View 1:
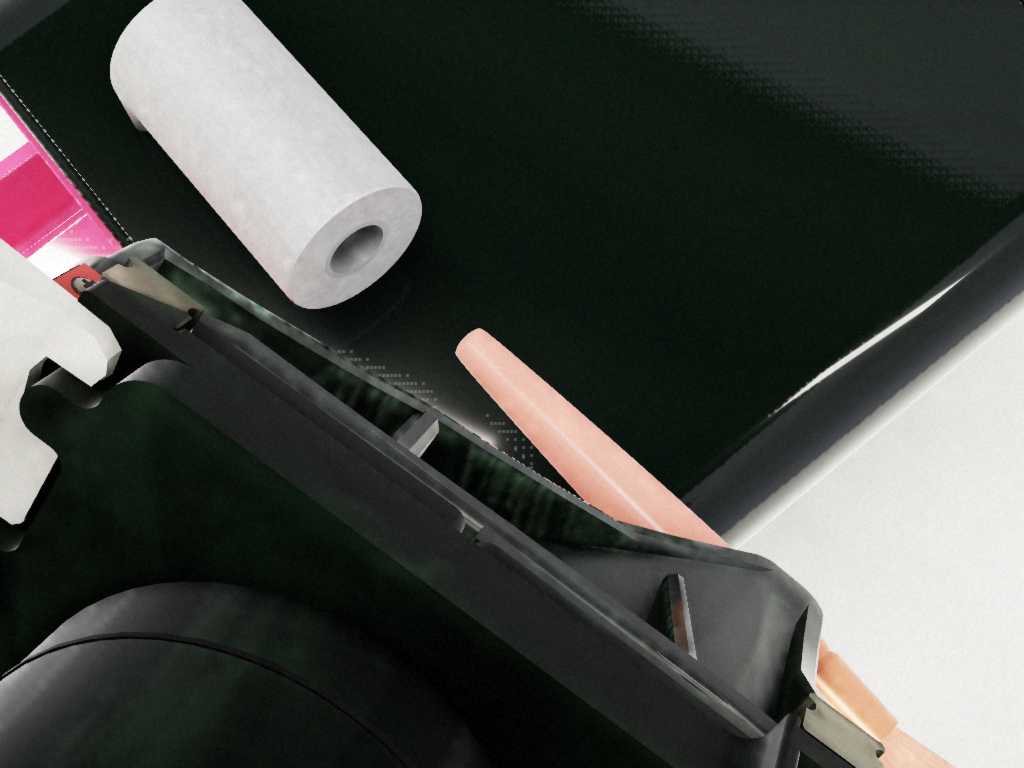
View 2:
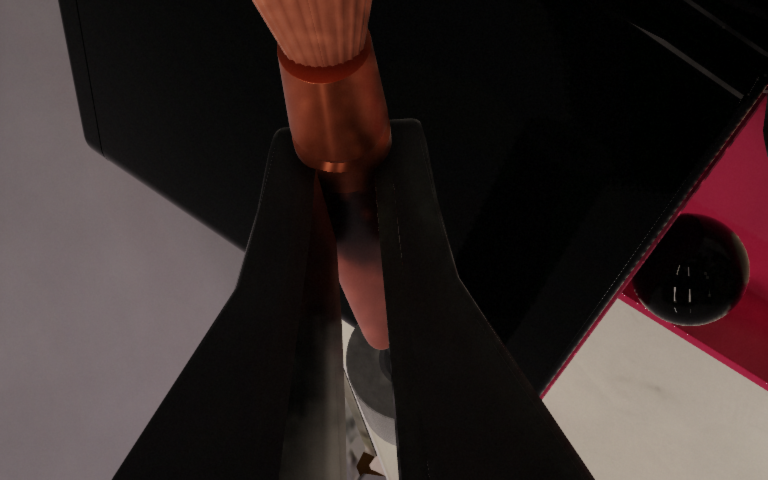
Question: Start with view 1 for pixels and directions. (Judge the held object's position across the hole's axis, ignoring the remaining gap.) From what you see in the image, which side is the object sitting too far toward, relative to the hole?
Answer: The right
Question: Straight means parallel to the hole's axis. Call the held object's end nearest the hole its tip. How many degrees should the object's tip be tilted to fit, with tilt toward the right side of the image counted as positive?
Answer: 3°
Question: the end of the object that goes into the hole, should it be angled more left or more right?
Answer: right
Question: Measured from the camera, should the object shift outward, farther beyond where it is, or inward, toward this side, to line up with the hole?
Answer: Outward
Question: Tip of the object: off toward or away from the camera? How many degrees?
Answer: Toward, 4°
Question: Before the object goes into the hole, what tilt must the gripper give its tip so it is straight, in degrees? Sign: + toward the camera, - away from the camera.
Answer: -4°
